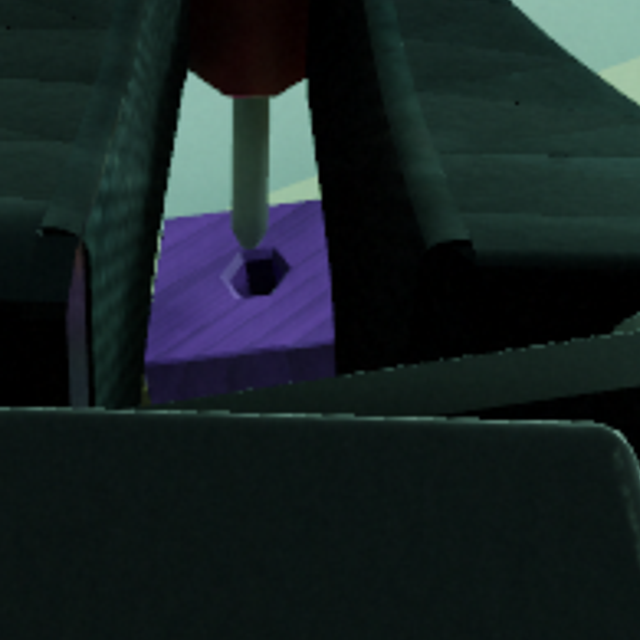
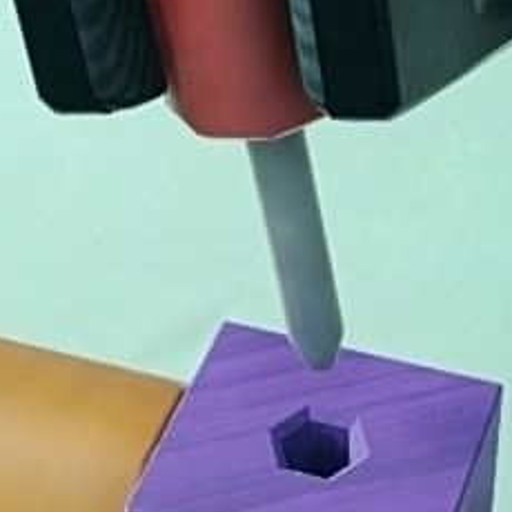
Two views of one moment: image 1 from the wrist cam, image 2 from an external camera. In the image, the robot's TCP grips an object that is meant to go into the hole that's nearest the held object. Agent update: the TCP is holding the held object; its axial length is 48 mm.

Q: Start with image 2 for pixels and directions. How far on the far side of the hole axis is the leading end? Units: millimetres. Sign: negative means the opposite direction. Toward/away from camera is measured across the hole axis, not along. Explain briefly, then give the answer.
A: Image 2: leading end at [322, 365], hole at [319, 443]
Image 1: leading end at [249, 243], hole at [255, 272]
Let g be the gap along the axis, d the offset away from image 2's camera, and s the offset to the right in image 2
s ≈ 0.3 mm
In image 2 it looks 6.0 mm out along the axis: 0.68 g + 0.73 d = 6.0
In image 1 it looks 2.9 mm out along the axis: 0.75 g - 0.65 d - 0.08 s = 2.9
Solving: g = 6.1 mm, d = 2.5 mm
=> 2.5
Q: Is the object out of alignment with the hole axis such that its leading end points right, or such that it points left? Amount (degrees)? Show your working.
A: Leading end at [322, 365]
30 mm back along its center line: [251, 22]
If it were straight, that would be at [322, 44]
The difference has a component of 71.9 px left
At about 14.88 px/mm, that's 71.9 / 14.88 = 4.8 mm
Its rear end leans asin(4.8 / 30) = 9° that way, so its leading end points right
=> right, 9°
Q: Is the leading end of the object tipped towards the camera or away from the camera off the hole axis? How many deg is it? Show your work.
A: If it were straight, the object would be seen about 45° from end-on
It's seen about 53° from end-on
Its rear end leans 53 - 45 = 8° away from the camera, so its leading end points towards the camera
=> towards, 8°
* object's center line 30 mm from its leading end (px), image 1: [252, 13]
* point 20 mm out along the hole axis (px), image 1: [223, 122]
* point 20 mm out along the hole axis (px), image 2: [318, 250]
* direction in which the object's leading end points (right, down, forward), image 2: [0.21, 0.81, 0.54]
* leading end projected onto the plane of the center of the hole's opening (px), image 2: [323, 419]
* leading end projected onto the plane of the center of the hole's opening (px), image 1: [258, 288]
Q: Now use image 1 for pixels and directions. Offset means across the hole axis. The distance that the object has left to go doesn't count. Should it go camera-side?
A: No.
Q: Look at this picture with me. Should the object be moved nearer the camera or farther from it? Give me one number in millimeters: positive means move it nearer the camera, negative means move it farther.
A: -2.5 mm
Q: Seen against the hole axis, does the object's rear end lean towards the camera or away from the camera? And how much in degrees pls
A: towards, 6°
